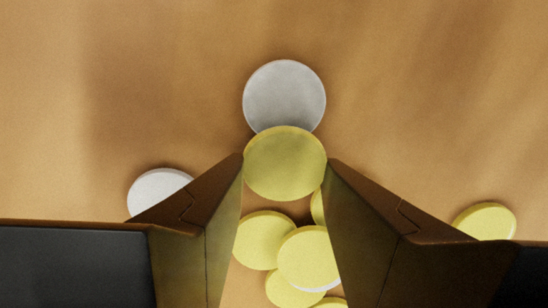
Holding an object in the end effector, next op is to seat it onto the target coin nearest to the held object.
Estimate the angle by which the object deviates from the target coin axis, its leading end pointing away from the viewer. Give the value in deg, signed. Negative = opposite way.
-7
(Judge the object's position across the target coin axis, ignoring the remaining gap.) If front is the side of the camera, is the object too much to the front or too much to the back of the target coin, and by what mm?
Too much to the back, 17.1 mm.
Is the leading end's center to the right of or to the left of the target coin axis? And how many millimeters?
6.1 mm left
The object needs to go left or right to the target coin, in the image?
Right
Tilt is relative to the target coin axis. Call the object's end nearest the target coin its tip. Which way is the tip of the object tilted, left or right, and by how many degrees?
Right, 6 degrees
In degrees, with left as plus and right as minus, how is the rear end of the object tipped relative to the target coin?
+6°
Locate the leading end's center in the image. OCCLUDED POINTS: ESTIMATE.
(284, 162)
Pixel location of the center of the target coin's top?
(284, 104)
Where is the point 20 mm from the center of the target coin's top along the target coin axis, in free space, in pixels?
(292, 123)
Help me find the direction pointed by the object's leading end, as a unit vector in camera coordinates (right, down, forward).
[-0.01, -0.53, 0.85]
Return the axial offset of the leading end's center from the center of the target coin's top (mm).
7.4
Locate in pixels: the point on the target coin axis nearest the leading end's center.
(287, 110)
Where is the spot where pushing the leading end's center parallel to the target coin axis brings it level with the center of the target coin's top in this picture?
(281, 153)
